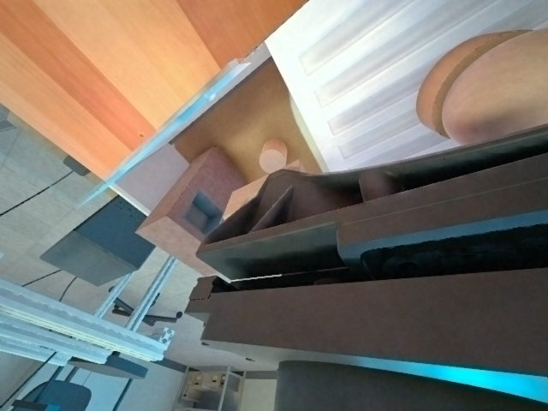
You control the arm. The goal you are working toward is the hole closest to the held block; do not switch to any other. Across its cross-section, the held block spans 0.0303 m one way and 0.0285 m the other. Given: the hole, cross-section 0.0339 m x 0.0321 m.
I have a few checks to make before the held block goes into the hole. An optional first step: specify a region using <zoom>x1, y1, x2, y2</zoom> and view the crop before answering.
<zoom>140, 150, 290, 300</zoom>
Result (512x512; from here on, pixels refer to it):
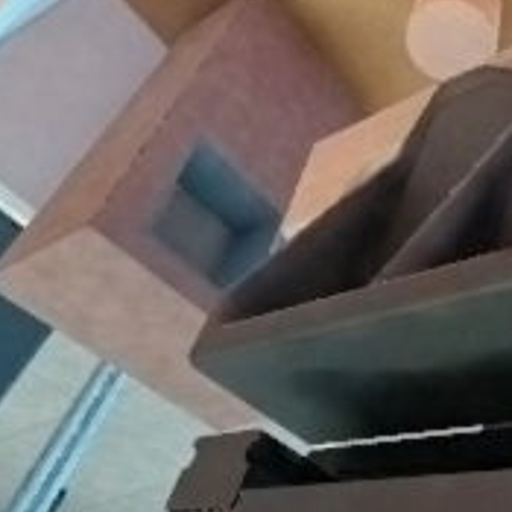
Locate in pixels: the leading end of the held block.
[336, 225]
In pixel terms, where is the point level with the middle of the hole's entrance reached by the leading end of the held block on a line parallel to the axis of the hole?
[239, 266]
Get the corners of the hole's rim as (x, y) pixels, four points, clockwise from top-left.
[201, 138], [283, 216], [246, 311], [145, 230]
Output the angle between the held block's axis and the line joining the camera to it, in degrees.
56
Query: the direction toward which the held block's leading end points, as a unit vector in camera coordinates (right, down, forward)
[-0.85, 0.35, 0.38]
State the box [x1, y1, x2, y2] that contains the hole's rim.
[145, 138, 283, 311]
